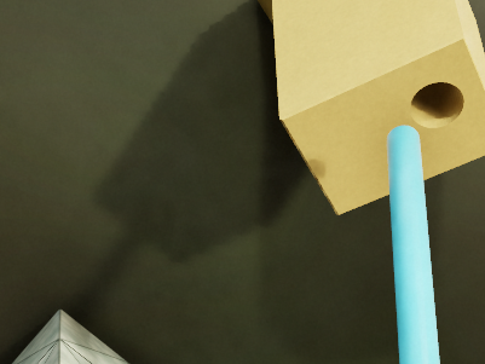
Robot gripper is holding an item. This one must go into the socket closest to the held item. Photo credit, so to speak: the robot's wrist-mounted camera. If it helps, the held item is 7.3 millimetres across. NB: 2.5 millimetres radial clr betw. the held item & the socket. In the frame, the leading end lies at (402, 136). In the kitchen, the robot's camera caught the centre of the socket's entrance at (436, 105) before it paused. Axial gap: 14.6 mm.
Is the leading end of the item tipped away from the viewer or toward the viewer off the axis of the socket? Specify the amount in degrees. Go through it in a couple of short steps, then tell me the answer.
Leading end at (402, 136)
50 mm back along its center line: (414, 297)
If it were straight, that would be at (430, 297)
The difference has a component of 3.5 px toward the viewer
At about 3.61 px/mm, that's 3.5 / 3.61 = 1.0 mm
Its tail end leans asin(1.0 / 50) = 1° that way, so its leading end points away from the viewer
So: Away, 1°

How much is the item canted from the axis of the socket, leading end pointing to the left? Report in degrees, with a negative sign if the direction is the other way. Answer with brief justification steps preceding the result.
Leading end at (402, 136)
50 mm back along its center line: (414, 297)
If it were straight, that would be at (430, 297)
The difference has a component of 14.9 px to the left
At about 5.25 px/mm, that's 14.9 / 5.25 = 2.8 mm
Its tail end leans asin(2.8 / 50) = 3° that way, so its leading end points to the right
So: -3

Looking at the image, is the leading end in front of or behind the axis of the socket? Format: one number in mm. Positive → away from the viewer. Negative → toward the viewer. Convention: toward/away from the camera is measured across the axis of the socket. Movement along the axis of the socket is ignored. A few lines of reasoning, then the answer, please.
Leading end at (402, 136), socket at (436, 105)
Gap along the axis ≈ 14.6 mm
Pushed straight in, it lands at (396, 97)
Its miss has a component of 18.2 px toward the viewer
Scale that way ≈ 3.63 px/mm
Offset = 18.2 / 3.63 = 5.0 mm
So: -5.0
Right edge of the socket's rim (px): (463, 98)
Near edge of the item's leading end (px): (400, 123)
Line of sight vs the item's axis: 37°
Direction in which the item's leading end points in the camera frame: [0.05, -0.80, 0.60]
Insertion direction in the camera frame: [-0.01, -0.80, 0.60]
